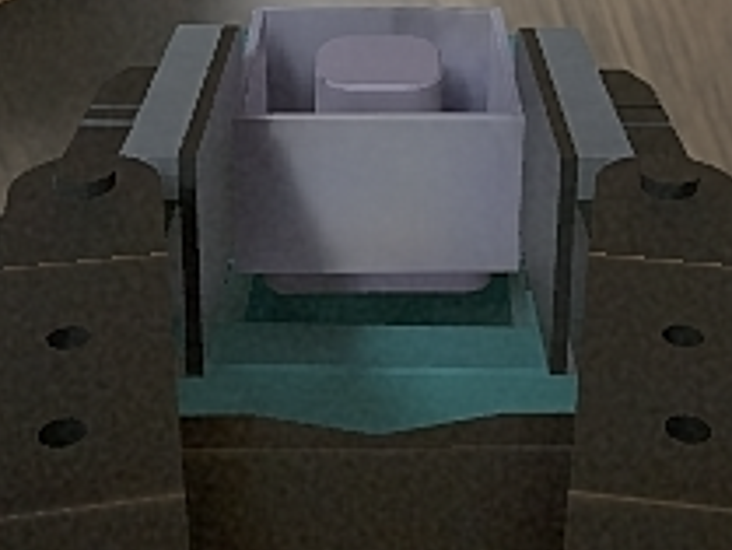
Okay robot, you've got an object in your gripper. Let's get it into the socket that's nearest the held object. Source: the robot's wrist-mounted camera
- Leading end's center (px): (378, 232)
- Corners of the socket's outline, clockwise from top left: (253, 178), (512, 183), (532, 328), (215, 322)
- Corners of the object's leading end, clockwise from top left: (277, 179), (477, 178), (493, 294), (261, 295)
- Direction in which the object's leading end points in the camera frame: [-0.02, 0.94, 0.35]
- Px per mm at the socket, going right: 8.0
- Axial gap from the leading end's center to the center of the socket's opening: 0.20 cm
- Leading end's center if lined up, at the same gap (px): (379, 231)
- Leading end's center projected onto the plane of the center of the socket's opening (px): (377, 247)
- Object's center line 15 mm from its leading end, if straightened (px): (379, 121)

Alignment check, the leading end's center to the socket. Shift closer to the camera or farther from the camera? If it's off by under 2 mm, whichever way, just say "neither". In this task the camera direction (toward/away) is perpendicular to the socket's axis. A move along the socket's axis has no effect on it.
neither

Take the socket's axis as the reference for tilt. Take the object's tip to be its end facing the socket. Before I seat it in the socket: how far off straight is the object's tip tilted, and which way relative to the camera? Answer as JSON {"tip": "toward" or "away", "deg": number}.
{"tip": "away", "deg": 3}

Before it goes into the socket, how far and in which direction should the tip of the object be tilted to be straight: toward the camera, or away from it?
3° toward the camera

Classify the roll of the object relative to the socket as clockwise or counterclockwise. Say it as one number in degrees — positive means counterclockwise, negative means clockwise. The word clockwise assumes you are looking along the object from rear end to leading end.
+2

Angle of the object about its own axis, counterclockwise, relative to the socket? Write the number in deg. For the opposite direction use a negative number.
+2
